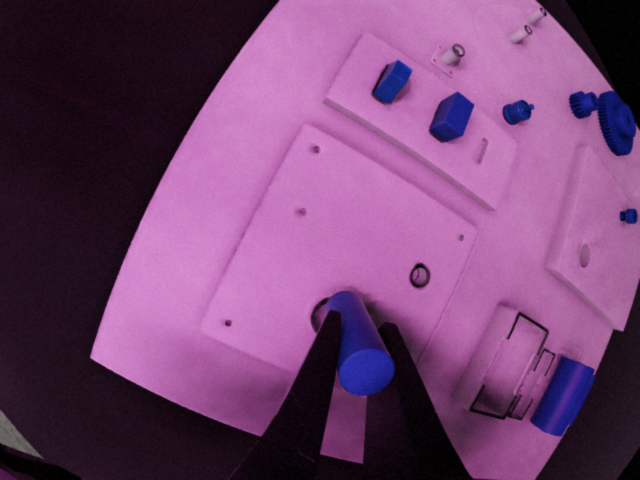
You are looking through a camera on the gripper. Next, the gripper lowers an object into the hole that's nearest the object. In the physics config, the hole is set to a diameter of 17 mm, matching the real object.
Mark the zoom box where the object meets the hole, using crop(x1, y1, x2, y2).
crop(270, 240, 440, 410)
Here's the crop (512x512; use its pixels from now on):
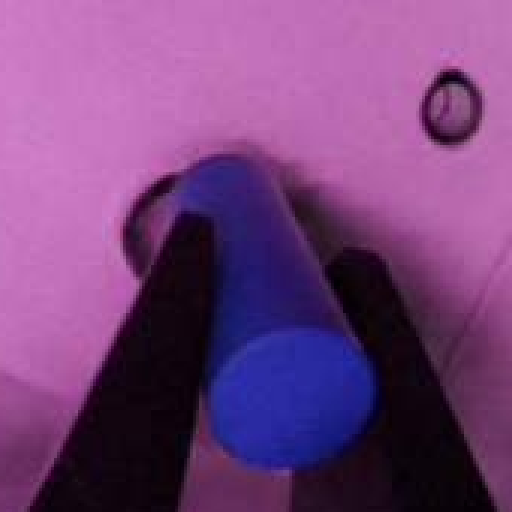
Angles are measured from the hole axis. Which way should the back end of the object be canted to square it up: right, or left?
It should be canted right.
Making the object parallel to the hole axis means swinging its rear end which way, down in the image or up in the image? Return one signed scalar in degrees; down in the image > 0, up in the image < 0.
-8
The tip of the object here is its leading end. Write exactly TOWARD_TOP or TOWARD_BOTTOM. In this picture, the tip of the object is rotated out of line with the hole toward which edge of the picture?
TOWARD_TOP
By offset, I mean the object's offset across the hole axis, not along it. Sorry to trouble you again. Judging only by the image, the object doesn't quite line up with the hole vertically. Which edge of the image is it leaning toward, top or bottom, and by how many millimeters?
Top, 10.2 mm
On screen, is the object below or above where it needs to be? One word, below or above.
above
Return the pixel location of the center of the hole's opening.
(190, 237)
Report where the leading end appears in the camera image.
(223, 206)
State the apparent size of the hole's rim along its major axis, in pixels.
107
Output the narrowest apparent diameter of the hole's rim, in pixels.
99
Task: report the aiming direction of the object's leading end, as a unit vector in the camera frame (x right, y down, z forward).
[-0.06, -0.18, 0.98]
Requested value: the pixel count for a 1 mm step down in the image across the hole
6.0
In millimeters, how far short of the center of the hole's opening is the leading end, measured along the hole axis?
20.2 mm
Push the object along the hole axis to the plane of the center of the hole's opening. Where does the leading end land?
(187, 175)
